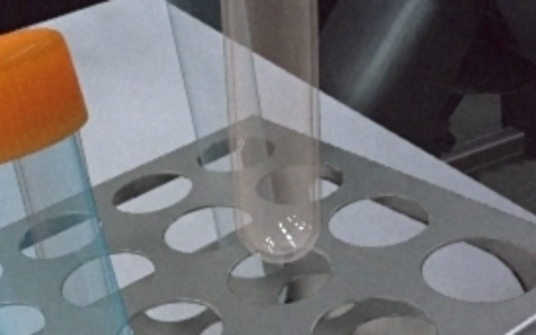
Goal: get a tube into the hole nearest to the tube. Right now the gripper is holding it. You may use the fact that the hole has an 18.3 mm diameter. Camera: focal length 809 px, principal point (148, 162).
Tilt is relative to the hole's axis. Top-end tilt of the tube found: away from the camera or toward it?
The top end is tilted 5° away from the camera.
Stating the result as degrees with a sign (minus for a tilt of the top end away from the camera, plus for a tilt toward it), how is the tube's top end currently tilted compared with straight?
-5°
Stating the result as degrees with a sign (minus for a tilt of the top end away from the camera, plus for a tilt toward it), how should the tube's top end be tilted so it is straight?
+5°
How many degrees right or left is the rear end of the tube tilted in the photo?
6° right.
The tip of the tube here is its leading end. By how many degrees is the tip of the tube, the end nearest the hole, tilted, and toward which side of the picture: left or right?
6° to the left
